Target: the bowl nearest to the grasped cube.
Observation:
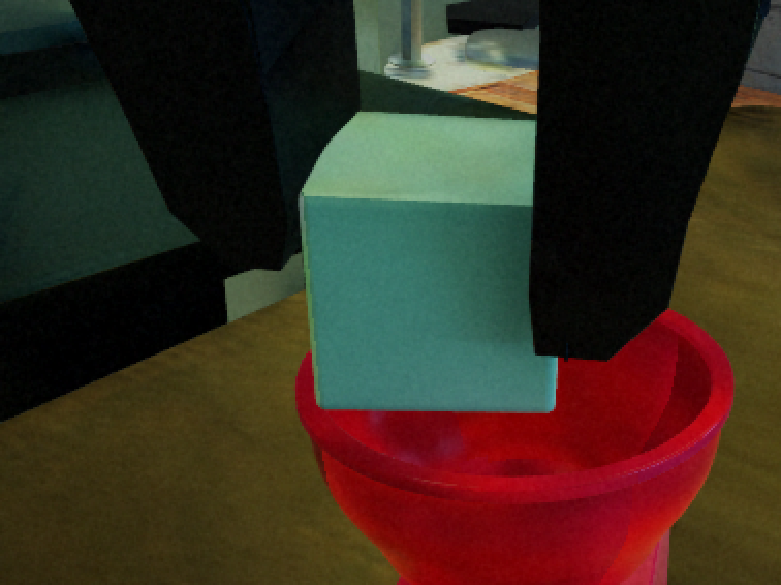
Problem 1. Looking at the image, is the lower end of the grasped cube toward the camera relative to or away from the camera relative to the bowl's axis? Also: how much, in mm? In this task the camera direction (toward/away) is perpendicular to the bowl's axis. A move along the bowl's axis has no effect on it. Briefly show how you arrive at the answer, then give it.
Bottom at [448, 357], bowl at [522, 367]
Gap along the axis ≈ 2.5 mm
Pushed straight in, it lands at [449, 377]
Its miss has a component of 8.1 px toward the camera
Scale that way ≈ 4.46 px/mm
Offset = 8.1 / 4.46 = 1.8 mm
So: Toward, 1.8 mm

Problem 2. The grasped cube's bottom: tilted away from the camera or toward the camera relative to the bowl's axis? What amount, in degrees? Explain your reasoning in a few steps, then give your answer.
If it were straight, the grasped cube would be seen about 62° from end-on
It's seen about 60° from end-on
Its top leans 62 - 60 = 2° toward the camera, so its bottom points away from the camera
So: Away, 2 degrees

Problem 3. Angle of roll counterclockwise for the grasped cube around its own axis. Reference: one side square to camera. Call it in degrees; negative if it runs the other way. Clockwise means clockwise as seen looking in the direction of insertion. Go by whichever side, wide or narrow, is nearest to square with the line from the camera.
-6

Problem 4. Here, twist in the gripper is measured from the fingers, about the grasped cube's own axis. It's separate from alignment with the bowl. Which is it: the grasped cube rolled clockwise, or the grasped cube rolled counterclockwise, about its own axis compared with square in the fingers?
Counterclockwise
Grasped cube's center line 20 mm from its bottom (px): [444, 183]
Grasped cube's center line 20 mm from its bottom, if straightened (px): [442, 181]
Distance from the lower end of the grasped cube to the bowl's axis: 8.0 mm
